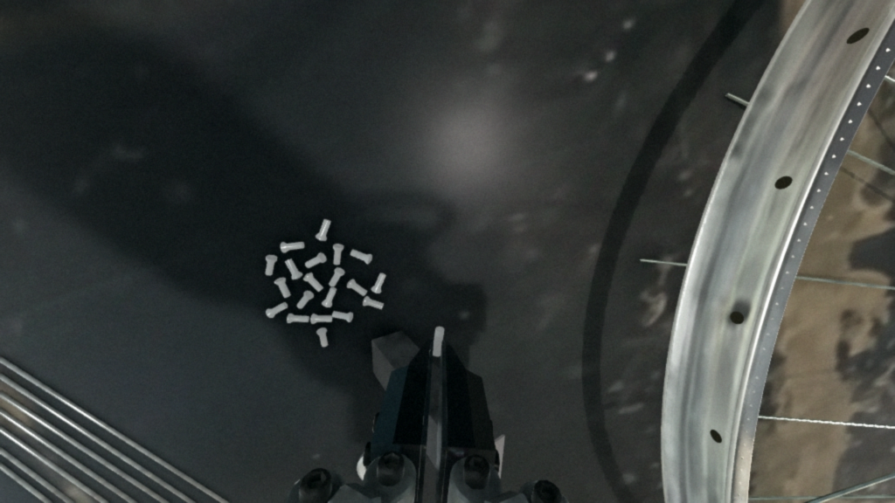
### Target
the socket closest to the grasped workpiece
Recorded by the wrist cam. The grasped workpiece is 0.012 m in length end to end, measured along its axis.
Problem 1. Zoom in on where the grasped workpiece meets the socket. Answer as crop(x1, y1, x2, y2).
crop(360, 310, 490, 440)
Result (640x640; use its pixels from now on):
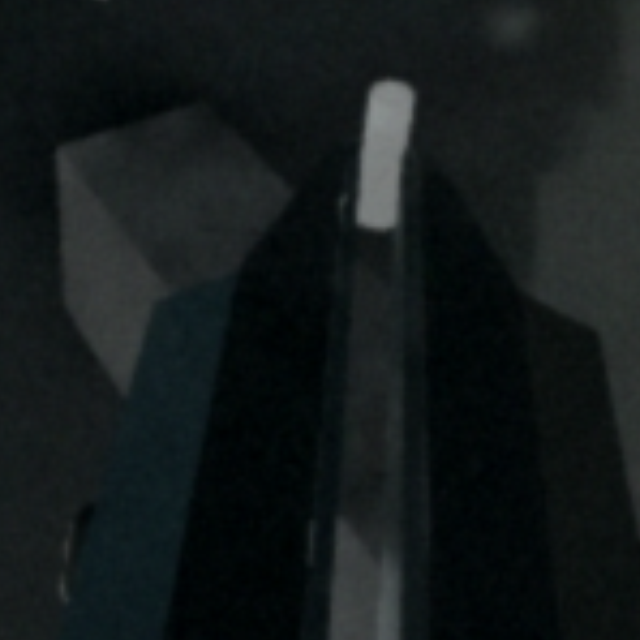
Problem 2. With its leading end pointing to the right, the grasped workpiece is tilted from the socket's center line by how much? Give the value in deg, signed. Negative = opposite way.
-6
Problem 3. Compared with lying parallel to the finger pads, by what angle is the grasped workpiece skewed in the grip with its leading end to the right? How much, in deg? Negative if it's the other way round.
-2
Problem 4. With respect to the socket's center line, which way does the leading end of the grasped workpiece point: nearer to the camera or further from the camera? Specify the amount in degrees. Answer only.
3° further
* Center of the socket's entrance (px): [396, 440]
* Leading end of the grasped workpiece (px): [375, 214]
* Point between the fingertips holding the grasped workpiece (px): [380, 162]
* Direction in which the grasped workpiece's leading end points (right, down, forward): [-0.13, 0.94, 0.32]
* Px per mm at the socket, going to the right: 10.7
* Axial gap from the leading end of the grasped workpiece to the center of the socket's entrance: 25.6 mm
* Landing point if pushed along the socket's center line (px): [369, 455]
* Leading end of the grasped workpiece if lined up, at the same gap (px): [402, 201]
